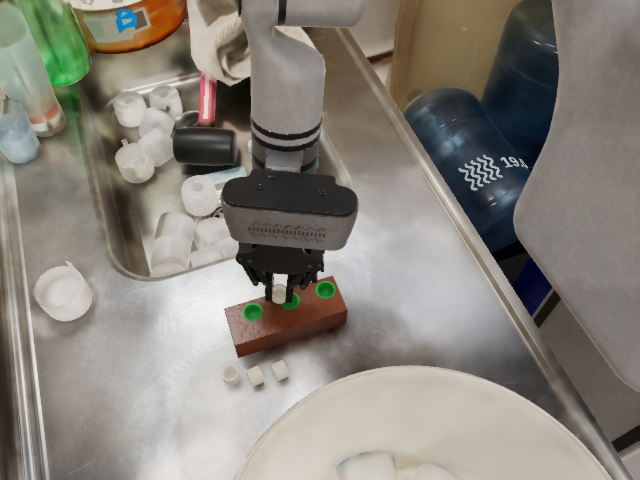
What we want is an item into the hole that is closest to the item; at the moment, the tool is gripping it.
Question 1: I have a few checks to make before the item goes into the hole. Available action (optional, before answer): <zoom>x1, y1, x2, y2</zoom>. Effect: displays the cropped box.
<zoom>230, 260, 330, 360</zoom>
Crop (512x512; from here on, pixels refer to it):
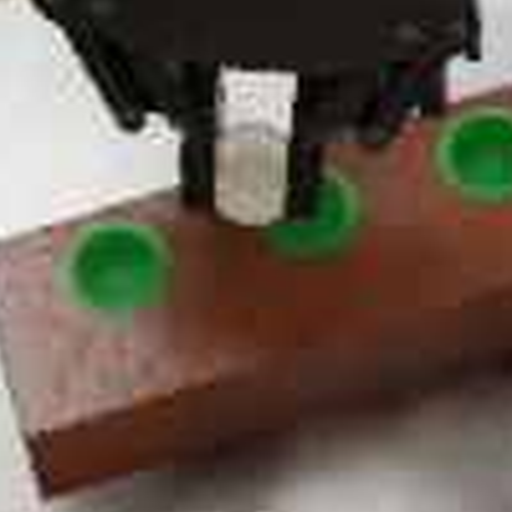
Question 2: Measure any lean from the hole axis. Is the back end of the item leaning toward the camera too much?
Yes
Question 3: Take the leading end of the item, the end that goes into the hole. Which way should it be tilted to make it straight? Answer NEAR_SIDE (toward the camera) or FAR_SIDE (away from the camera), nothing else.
NEAR_SIDE
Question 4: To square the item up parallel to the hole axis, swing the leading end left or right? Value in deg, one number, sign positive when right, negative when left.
2
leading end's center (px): (252, 184)
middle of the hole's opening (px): (305, 209)
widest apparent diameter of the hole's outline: 88 px
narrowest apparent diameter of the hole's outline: 78 px
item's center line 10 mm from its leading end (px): (252, 169)
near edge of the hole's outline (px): (309, 248)
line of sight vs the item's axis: 19°
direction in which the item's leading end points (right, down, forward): [-0.06, 0.42, 0.91]
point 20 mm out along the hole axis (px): (302, 164)
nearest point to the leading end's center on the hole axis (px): (303, 186)
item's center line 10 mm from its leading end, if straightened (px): (250, 162)
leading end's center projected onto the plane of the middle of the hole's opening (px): (255, 207)
